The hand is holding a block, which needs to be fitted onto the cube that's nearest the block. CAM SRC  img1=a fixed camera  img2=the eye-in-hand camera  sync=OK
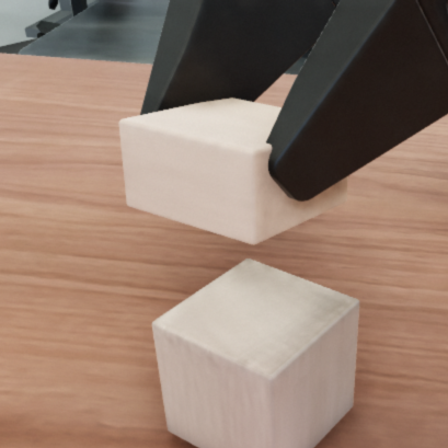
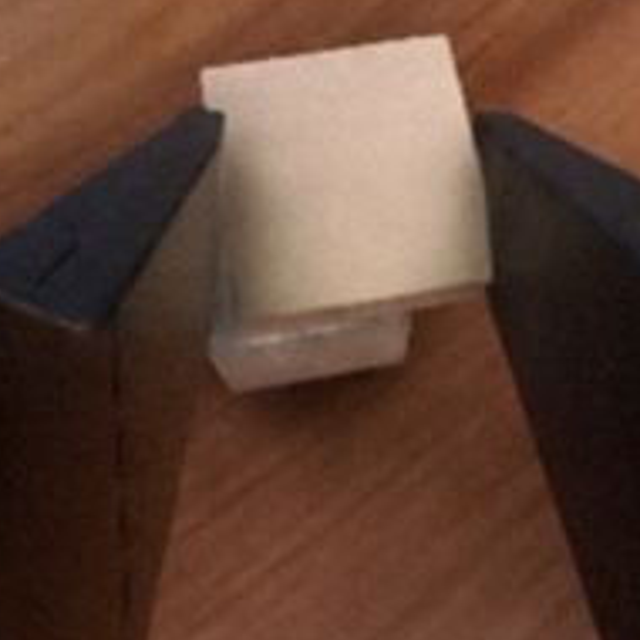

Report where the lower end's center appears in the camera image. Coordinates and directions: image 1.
(240, 204)

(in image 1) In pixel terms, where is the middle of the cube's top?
(258, 309)

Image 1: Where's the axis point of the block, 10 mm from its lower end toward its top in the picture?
(239, 150)

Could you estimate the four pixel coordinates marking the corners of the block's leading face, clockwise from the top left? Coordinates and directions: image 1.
(124, 206), (229, 172), (348, 202), (254, 247)

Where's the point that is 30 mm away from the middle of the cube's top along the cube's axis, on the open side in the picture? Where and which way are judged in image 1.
(251, 164)

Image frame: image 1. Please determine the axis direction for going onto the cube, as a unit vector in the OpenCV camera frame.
[-0.04, 0.81, 0.59]

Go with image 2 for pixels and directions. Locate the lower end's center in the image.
(337, 201)

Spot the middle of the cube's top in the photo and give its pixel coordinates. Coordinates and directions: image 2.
(293, 234)

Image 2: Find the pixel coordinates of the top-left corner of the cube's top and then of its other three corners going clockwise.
(183, 157), (371, 126), (415, 320), (205, 355)

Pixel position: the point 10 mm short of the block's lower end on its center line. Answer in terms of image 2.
(344, 181)

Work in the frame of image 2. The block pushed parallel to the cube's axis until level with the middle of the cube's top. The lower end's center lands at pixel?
(337, 249)

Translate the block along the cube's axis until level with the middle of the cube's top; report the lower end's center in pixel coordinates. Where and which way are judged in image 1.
(245, 292)

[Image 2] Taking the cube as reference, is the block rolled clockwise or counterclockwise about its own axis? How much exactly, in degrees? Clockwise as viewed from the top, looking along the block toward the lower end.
1 deg counterclockwise

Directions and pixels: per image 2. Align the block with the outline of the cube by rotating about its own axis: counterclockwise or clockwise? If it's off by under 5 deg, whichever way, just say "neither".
neither

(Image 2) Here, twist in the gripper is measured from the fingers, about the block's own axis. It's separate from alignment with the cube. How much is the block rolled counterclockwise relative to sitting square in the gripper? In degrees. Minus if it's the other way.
10

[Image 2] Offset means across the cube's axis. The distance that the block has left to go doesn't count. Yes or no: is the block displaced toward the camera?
Yes

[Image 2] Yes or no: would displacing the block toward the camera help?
No

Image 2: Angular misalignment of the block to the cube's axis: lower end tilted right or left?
left

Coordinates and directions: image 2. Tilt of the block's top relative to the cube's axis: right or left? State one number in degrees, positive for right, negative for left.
4

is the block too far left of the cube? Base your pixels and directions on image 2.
no

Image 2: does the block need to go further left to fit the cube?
yes

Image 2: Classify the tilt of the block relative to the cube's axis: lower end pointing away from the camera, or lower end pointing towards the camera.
away

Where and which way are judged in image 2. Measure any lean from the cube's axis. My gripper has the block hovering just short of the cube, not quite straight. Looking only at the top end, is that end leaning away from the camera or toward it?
Toward the camera.
